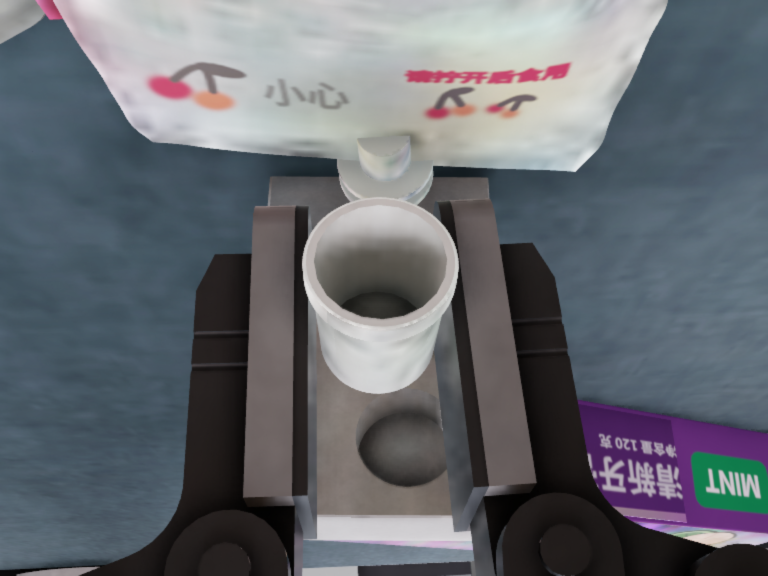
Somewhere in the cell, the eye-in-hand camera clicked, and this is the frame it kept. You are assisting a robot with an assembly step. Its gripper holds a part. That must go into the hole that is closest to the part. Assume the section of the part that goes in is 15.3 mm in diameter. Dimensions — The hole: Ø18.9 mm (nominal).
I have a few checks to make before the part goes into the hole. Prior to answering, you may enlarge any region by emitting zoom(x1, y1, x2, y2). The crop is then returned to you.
zoom(170, 166, 580, 576)
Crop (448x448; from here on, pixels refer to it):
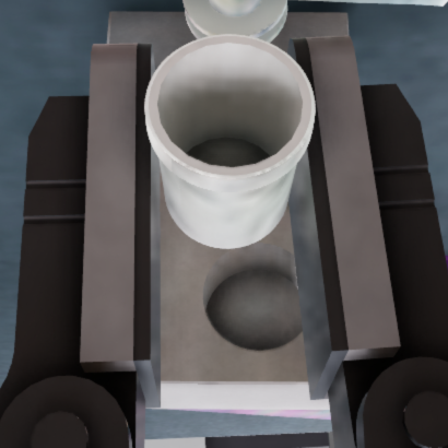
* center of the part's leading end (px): (226, 196)
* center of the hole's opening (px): (258, 295)
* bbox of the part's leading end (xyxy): [166, 143, 286, 253]
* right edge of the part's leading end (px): (287, 199)
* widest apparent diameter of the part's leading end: 121 px
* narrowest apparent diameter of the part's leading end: 109 px
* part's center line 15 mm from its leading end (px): (228, 135)
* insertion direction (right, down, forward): [0.00, 0.48, 0.88]
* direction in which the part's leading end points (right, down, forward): [-0.02, 0.49, 0.87]
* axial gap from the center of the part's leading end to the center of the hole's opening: 51 mm
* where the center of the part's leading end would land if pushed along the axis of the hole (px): (228, 324)
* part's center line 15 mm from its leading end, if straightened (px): (225, 138)

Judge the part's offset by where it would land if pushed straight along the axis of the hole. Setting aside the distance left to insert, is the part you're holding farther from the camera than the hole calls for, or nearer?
Nearer

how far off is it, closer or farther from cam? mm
closer, 5 mm

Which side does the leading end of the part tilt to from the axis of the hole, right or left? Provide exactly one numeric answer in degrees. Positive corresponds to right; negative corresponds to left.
-1.2

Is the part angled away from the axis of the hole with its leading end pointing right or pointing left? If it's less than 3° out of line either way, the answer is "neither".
neither

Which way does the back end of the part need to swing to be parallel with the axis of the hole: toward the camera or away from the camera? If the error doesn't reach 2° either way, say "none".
none

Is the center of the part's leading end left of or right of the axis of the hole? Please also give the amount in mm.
left, 5 mm

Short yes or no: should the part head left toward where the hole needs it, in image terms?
No
